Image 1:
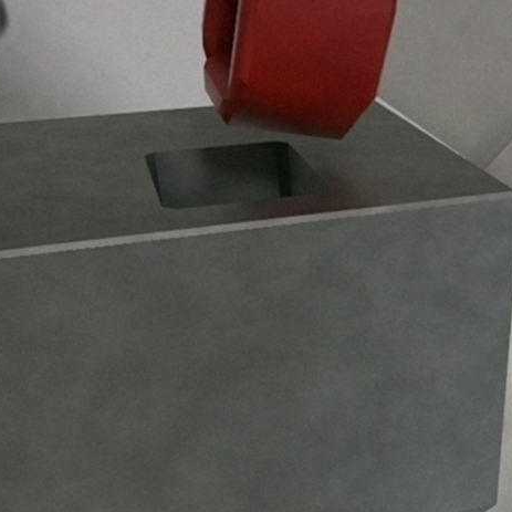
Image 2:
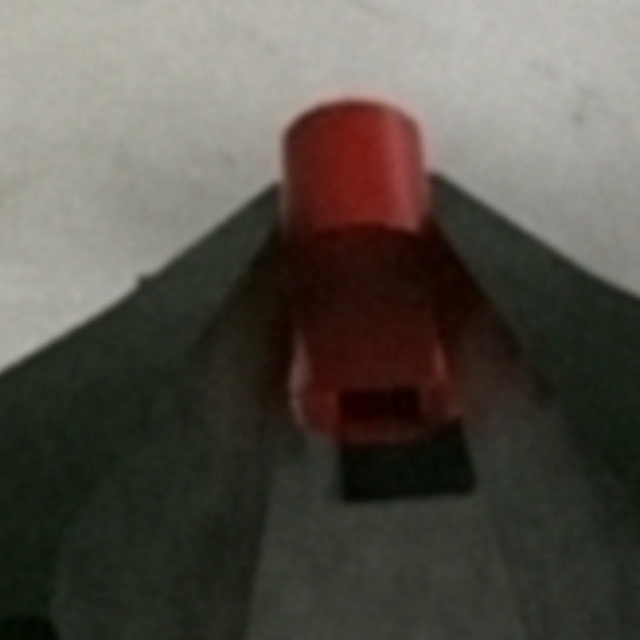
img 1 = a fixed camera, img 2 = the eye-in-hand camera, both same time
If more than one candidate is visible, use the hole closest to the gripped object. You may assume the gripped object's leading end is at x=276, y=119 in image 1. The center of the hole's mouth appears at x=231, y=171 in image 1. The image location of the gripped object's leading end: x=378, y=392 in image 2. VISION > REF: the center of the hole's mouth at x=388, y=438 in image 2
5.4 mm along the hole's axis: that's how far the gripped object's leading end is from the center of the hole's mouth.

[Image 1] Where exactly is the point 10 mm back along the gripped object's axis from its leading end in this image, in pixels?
x=290, y=30
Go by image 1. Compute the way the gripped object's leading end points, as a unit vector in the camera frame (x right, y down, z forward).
[-0.23, 0.79, 0.57]
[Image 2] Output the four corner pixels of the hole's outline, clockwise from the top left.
x=302, y=383, x=467, y=368, x=479, y=493, x=308, y=506
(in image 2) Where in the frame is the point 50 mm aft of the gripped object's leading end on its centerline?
x=355, y=205
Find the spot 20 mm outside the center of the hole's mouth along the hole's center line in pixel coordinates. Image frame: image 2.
x=365, y=415
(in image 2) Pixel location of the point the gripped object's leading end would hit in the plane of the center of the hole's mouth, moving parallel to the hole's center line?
x=384, y=399
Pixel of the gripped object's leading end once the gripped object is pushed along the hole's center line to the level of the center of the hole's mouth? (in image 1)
x=279, y=165
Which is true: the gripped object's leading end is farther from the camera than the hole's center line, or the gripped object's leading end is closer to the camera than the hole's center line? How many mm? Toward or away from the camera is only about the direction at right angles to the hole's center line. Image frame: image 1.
Farther, 1 mm
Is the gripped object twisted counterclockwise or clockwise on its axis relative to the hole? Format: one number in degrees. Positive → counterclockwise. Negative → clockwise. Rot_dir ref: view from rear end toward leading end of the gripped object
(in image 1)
2
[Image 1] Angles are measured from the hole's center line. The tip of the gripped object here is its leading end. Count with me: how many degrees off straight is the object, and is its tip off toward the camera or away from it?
5 degrees, away from the camera.
